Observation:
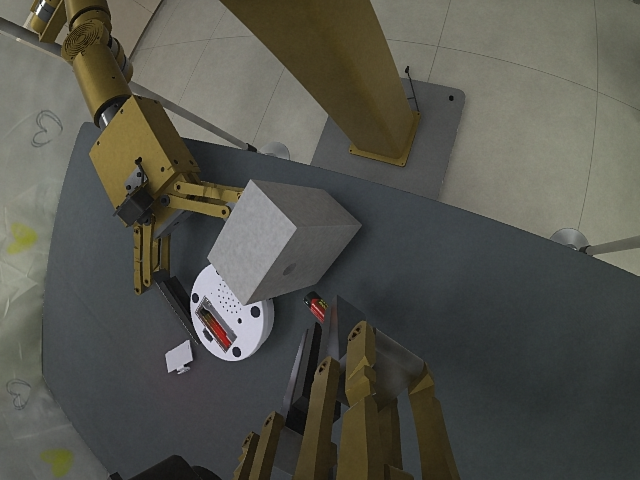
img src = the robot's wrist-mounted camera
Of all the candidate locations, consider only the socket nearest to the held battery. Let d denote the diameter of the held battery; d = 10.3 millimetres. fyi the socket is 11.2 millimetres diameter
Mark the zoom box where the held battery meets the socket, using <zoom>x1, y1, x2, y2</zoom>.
<zoom>270, 240, 370, 340</zoom>
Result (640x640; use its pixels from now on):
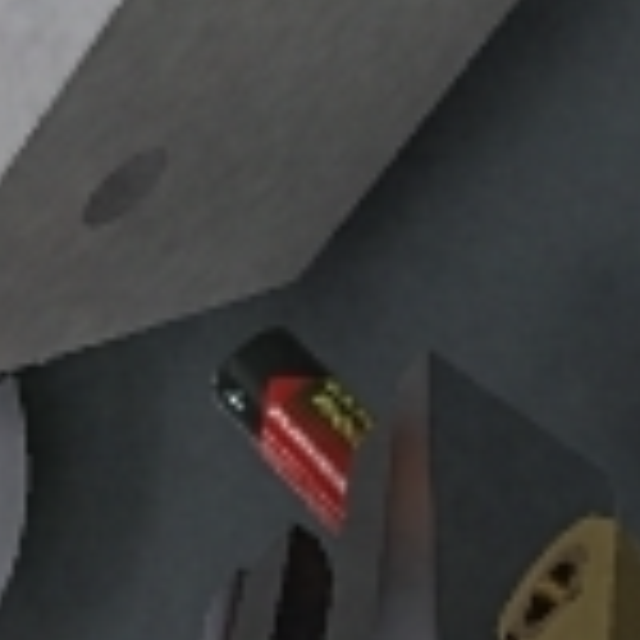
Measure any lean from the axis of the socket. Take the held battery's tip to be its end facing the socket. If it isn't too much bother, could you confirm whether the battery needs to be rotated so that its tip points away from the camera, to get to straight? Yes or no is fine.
No
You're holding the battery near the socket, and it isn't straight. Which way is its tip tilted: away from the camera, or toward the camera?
away
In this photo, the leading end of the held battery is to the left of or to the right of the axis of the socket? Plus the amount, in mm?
left, 2.2 mm
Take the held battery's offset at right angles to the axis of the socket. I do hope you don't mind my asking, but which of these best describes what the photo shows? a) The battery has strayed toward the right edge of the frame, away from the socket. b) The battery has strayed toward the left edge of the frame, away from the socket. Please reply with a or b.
b
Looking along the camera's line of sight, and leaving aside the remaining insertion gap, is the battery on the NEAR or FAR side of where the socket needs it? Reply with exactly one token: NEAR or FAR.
FAR
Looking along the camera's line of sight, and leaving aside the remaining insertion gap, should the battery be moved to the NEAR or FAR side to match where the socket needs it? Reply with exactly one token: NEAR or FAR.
NEAR
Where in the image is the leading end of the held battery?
[245, 355]
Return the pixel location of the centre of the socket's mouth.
[125, 187]
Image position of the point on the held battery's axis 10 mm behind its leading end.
[309, 425]
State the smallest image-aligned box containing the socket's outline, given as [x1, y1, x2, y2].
[81, 147, 169, 227]
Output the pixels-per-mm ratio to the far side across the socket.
3.5
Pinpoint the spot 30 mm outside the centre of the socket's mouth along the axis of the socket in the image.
[323, 406]
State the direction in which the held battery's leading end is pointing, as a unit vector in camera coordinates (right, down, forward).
[-0.63, -0.59, 0.50]
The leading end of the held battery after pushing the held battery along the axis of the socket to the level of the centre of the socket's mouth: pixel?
[117, 212]
